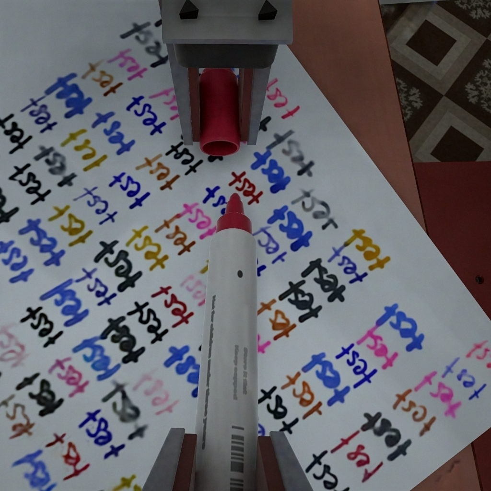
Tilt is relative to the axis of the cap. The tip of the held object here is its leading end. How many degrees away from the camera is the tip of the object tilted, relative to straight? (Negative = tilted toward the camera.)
30°
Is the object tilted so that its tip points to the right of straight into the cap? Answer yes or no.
yes
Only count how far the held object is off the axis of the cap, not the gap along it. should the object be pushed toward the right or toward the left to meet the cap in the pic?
toward the left
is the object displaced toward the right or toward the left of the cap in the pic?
toward the right
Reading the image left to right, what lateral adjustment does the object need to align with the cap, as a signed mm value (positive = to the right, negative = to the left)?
-5.6 mm
